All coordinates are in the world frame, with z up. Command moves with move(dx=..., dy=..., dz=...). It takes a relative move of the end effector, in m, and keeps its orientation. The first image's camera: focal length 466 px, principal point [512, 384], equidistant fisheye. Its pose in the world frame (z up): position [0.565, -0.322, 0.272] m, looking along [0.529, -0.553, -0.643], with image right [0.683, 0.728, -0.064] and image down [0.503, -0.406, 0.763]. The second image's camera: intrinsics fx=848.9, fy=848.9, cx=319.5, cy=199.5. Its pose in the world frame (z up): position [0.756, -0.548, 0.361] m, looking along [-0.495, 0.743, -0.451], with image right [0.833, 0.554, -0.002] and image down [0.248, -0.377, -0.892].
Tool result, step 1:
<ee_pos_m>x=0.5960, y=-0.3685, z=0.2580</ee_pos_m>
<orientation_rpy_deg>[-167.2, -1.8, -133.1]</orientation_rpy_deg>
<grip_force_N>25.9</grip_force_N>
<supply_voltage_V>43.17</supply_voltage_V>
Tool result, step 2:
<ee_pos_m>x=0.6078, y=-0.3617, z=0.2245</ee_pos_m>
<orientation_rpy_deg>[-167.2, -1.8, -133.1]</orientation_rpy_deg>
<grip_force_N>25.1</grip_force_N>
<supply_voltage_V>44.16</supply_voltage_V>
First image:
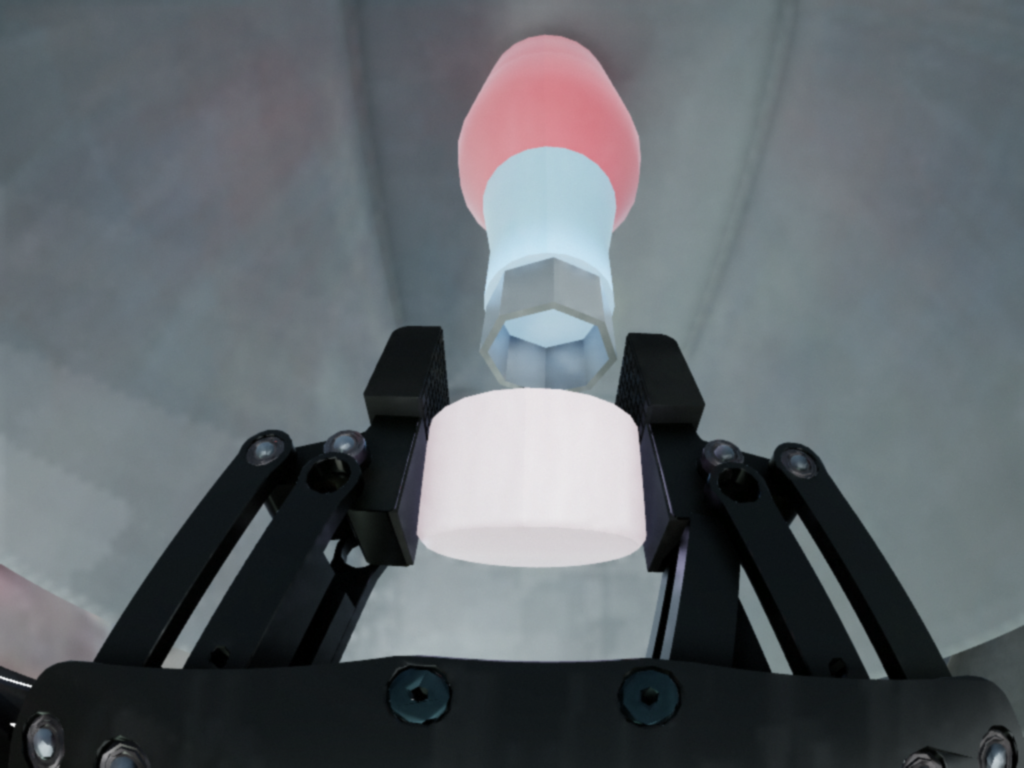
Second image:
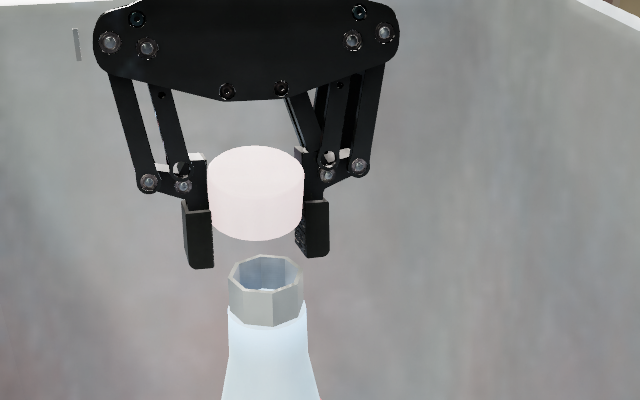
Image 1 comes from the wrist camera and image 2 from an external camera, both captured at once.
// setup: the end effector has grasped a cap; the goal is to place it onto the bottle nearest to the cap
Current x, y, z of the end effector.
x=0.6078, y=-0.3617, z=0.2245

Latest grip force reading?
25.1 N
